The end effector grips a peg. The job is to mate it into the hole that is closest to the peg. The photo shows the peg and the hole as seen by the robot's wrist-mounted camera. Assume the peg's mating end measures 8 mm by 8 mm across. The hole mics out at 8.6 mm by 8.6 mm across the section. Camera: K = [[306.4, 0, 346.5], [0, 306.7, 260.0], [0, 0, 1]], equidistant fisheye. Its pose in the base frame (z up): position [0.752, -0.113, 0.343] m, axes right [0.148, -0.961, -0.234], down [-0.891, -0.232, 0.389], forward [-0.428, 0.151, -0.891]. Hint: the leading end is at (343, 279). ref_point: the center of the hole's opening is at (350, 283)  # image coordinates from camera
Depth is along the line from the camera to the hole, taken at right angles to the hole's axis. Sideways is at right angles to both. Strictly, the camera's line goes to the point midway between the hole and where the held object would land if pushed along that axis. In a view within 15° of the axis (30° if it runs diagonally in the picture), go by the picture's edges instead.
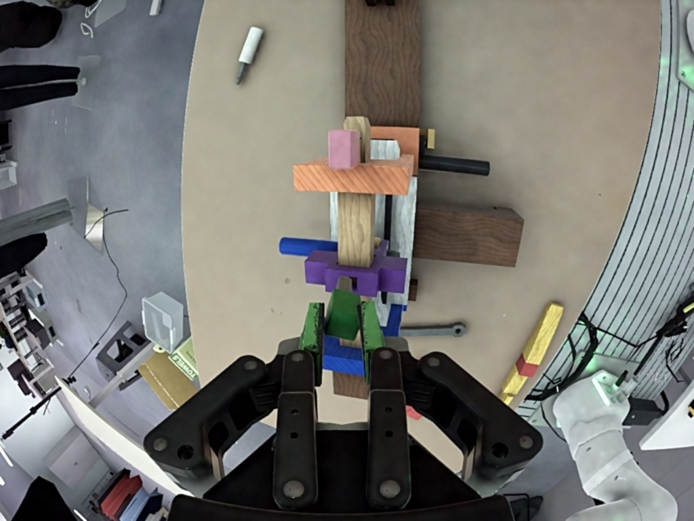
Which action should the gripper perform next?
Swing the peg's rear end 13° to the left and 6° away from the viewer, pivoting on its leading end. Roll it 17° anticlockwise, as seen from its rear end. Move the peg 5.0 mm to the right and 5.6 mm away from the viewer. Then push it straight in.
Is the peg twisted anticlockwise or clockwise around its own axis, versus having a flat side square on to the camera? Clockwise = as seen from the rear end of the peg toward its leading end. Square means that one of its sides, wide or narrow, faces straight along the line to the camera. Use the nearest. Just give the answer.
clockwise
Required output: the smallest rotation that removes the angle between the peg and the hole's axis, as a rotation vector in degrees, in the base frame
[-14, -2, 0]
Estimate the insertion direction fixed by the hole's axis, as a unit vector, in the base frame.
[0.00, 0.00, -1.00]
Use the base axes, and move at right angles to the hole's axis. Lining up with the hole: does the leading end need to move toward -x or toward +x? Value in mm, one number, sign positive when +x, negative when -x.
-6.7
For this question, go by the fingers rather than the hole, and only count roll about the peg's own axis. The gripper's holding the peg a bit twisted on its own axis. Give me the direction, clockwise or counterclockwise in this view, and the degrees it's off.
Clockwise, 16°
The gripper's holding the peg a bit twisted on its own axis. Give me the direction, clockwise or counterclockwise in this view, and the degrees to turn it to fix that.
Counterclockwise, 16°
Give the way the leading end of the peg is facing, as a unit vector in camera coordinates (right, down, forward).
[-0.01, -0.40, 0.92]
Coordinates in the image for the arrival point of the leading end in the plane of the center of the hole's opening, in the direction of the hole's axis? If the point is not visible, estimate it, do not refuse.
(347, 273)
